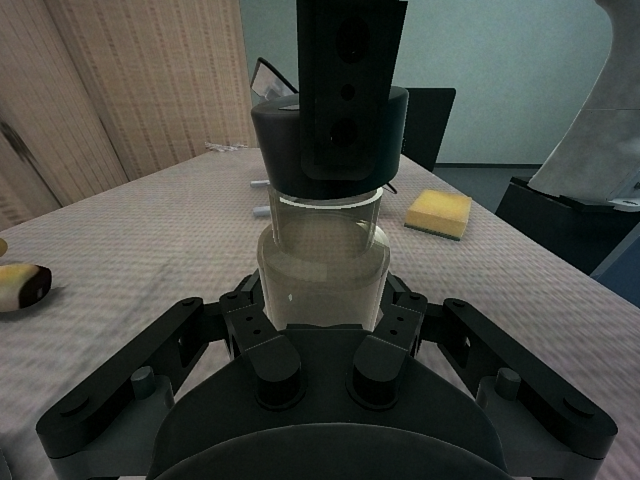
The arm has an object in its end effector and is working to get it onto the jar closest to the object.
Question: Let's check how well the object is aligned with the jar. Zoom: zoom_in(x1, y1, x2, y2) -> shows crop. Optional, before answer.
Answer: zoom_in(220, 90, 440, 310)
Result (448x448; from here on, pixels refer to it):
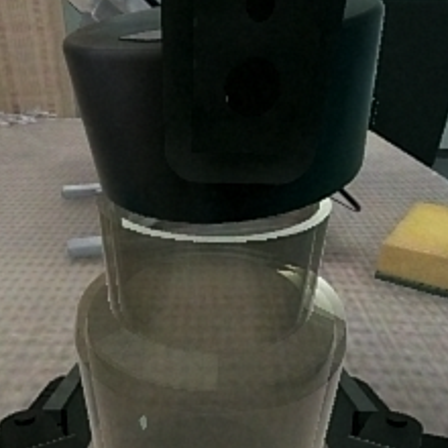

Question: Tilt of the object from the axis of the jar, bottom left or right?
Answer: right

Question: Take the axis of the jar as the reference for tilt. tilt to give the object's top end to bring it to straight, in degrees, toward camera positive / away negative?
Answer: -9°
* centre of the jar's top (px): (213, 194)
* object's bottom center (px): (227, 158)
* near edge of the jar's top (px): (210, 242)
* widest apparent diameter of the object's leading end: 264 px
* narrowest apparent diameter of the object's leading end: 106 px
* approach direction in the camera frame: [-0.01, 0.84, 0.54]
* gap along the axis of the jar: 8.3 mm
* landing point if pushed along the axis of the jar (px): (226, 193)
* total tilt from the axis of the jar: 11°
